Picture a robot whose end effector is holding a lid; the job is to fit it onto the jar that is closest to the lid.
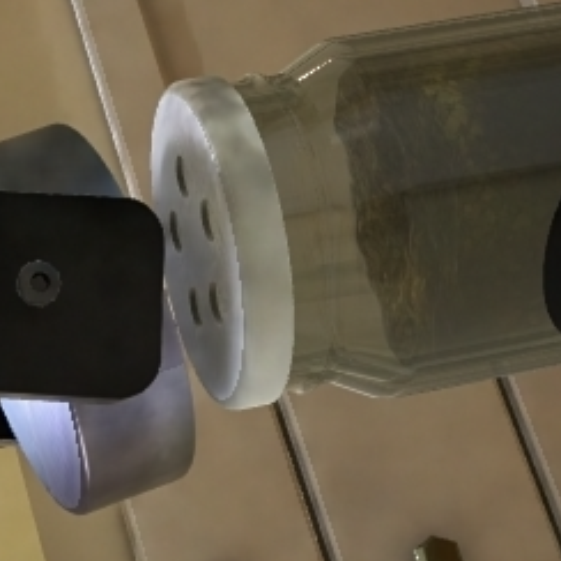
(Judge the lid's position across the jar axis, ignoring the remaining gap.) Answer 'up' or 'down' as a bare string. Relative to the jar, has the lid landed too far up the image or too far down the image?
down
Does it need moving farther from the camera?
No.
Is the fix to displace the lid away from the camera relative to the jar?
No
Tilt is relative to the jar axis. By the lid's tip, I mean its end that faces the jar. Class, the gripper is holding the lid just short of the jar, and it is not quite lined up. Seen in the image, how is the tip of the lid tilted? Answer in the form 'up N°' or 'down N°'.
up 9°
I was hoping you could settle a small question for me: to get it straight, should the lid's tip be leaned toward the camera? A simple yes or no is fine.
Yes
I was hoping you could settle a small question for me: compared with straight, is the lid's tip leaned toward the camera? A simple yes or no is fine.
No
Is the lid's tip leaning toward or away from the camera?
It's leaning away from the camera.
